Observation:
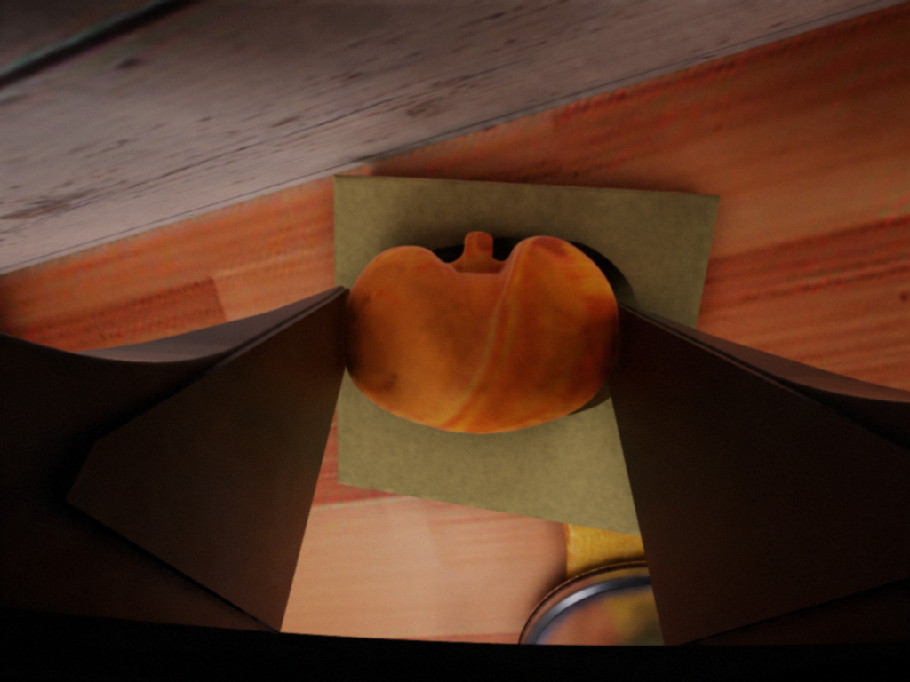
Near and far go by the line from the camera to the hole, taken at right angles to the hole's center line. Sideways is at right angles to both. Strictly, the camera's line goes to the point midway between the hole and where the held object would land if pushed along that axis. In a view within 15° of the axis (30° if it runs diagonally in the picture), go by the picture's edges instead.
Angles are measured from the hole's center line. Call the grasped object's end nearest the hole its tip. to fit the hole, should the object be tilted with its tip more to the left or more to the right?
right
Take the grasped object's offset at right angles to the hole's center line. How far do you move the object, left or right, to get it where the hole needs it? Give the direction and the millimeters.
6.7 mm right
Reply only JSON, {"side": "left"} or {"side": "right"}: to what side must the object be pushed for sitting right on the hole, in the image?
{"side": "right"}
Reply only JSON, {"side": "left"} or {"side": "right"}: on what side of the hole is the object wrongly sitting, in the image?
{"side": "left"}
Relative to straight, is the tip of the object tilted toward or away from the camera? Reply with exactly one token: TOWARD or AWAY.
AWAY
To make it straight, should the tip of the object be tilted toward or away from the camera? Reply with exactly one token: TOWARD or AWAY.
TOWARD
